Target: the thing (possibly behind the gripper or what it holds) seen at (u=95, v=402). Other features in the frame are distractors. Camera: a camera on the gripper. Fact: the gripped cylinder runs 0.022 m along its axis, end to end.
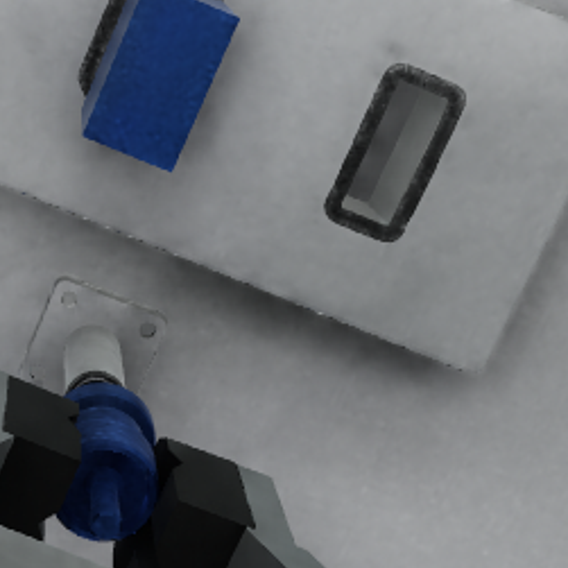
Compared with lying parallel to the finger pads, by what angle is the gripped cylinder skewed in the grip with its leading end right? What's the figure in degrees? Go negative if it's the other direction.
0

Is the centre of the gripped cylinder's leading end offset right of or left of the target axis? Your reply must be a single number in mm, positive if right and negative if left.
0.3

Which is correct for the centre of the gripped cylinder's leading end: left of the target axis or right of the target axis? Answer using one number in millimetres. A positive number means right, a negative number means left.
0.3

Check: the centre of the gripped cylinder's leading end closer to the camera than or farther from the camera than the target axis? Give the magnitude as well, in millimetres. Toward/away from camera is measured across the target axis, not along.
farther, 3.3 mm

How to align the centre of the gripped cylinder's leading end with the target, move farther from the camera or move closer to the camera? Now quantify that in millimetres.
closer, 3.3 mm

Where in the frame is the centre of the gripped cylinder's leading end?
(99, 430)

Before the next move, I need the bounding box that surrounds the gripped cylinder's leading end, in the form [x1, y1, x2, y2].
[45, 380, 153, 480]

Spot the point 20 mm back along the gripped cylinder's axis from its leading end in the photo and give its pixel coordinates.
(106, 518)

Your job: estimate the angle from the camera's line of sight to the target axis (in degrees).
27°

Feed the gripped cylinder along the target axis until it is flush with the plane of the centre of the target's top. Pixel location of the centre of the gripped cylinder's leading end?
(99, 425)

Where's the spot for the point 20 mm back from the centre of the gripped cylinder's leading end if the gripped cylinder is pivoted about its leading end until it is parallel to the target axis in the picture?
(106, 517)
